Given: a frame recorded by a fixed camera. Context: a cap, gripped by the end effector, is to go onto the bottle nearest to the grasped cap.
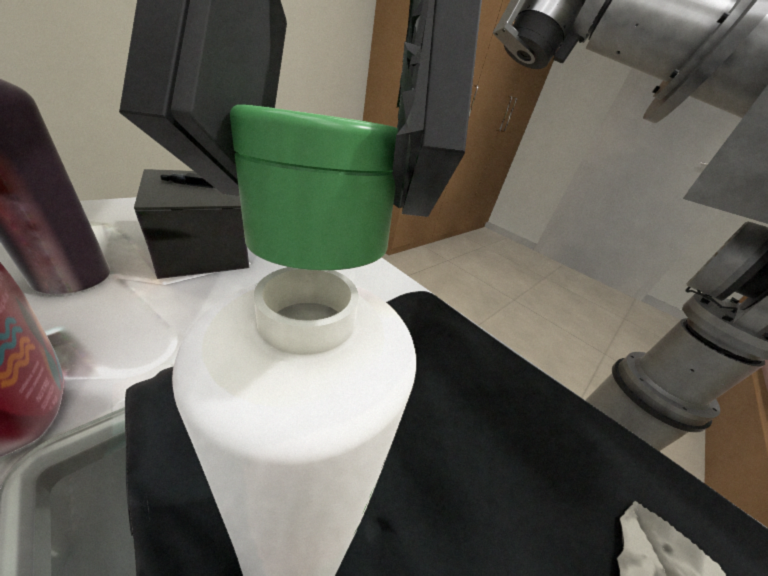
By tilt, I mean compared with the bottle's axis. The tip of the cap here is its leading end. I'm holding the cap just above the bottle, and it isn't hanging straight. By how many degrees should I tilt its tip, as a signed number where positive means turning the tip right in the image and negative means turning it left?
-2°
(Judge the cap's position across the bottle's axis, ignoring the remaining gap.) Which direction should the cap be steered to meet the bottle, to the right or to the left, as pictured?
It should be steered to the left.
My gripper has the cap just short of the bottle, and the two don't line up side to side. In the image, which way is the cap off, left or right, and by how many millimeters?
Right, 2.3 mm
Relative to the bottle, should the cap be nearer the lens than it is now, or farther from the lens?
Nearer
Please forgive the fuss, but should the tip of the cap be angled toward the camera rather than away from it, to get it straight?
No
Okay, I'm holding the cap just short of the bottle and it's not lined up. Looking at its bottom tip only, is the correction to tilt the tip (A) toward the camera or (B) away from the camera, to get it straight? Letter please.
B
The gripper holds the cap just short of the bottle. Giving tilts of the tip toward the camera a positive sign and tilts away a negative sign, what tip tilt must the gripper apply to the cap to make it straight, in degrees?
-7°
